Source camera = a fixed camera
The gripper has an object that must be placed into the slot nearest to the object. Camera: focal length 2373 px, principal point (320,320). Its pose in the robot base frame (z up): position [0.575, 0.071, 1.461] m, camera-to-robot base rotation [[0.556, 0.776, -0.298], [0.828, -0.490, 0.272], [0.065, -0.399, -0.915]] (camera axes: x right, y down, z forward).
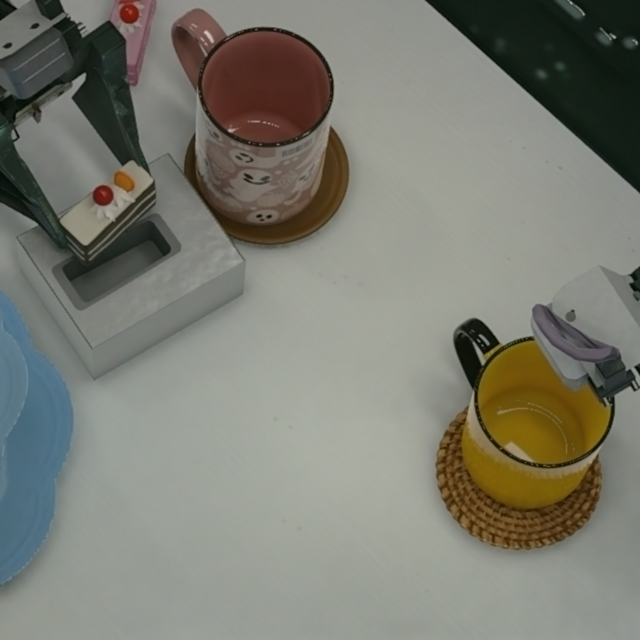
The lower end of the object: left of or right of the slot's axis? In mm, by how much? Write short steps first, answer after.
Leading end at (109,223), slot at (117,260)
Gap along the axis ≈ 6.1 mm
Pushed straight in, it lands at (109,227)
Its miss has a component of 6.9 px left
Scale that way ≈ 1.54 px/mm
Offset = 6.9 / 1.54 = 4.5 mm
Answer: left, 4.5 mm
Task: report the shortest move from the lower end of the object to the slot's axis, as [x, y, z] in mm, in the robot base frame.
[22.8, -8.1, 0.0]
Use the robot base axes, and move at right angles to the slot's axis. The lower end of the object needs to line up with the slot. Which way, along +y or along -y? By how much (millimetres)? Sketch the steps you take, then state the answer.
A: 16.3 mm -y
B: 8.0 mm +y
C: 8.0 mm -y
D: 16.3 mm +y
Move right ≈ 4.5 mm, along [0.50, 0.86, 0.00]
Move farther from the camera ≈ -23.8 mm, along [-0.86, 0.50, 0.00]
y: 4.5 × 0.86 + -23.8 × 0.5 = -8.0 mm
Answer: C
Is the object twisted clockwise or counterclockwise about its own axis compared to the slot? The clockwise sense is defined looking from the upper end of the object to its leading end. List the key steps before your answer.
Across its leading end, its midline runs from (73,254) to (144,192)
Matched to the slot, that would run from (66,247) to (151,199)
So it's rolled about 12° counterclockwise
Answer: counterclockwise
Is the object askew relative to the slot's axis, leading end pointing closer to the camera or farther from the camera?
farther
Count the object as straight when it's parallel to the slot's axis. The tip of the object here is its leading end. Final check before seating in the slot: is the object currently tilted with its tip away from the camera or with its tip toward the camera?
It is tilted with its tip 2° away from the camera.
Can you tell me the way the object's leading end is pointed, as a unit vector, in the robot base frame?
[-0.02, 0.02, -1.00]
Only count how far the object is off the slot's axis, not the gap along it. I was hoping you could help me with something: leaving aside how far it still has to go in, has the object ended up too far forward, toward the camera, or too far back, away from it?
back
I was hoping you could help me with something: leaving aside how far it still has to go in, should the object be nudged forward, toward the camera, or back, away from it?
forward
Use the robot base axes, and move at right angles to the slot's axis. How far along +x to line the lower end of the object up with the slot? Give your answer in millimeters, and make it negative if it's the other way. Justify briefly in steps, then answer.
Move right ≈ 4.5 mm, along [0.50, 0.86, 0.00]
Move farther from the camera ≈ -23.8 mm, along [-0.86, 0.50, 0.00]
x: 4.5 × 0.5 + -23.8 × -0.86 = 22.7 mm
Answer: 22.7
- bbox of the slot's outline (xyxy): [59, 216, 175, 304]
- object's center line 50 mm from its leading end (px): (107,190)
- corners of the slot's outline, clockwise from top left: (59,267), (149,216), (175,252), (84,304)
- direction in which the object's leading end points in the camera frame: [-0.06, 0.37, 0.93]
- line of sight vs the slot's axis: 25 degrees
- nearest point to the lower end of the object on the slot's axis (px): (117,256)
